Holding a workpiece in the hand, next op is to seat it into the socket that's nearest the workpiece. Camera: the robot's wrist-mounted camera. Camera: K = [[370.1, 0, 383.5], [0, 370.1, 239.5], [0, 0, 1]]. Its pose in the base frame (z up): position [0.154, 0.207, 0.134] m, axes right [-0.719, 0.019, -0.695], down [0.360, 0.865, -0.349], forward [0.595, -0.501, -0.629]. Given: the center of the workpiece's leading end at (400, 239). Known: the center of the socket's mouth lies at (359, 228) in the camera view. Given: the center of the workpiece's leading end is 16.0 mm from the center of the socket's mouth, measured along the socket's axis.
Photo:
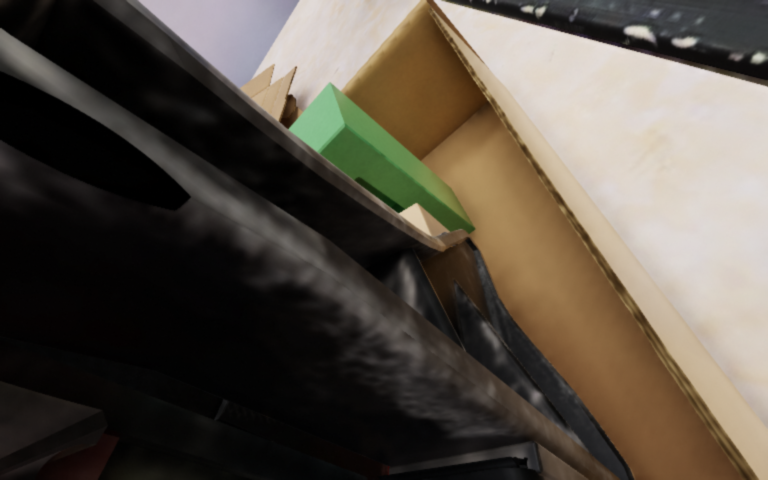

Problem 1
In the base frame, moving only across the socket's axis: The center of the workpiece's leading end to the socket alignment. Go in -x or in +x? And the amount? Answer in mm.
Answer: +x, 13 mm
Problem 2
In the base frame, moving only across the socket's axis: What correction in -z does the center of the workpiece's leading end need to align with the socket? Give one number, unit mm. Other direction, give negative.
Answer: -4
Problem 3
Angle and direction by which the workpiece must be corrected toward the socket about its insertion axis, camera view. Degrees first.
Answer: 7° counterclockwise
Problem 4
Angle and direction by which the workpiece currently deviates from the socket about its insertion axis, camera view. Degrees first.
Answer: 7° clockwise
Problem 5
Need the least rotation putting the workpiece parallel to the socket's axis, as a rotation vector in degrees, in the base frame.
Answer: [10, 3, 7]
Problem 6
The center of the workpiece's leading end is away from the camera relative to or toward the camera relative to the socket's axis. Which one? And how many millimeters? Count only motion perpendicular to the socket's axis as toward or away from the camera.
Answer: toward, 4 mm
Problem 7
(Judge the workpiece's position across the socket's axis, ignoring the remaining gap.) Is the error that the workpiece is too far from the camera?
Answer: No
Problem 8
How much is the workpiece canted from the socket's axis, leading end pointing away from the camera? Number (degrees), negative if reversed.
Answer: -13
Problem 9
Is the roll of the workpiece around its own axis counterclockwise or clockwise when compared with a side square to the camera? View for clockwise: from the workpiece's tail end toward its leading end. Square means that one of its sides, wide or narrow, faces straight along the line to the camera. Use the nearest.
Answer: counterclockwise
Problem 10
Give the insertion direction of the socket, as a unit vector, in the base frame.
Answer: [0.32, -0.95, 0.00]
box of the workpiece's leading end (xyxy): [342, 201, 452, 268]
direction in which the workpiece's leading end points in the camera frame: [-0.28, -0.83, 0.49]
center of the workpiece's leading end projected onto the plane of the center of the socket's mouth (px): (388, 210)
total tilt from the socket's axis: 13 degrees
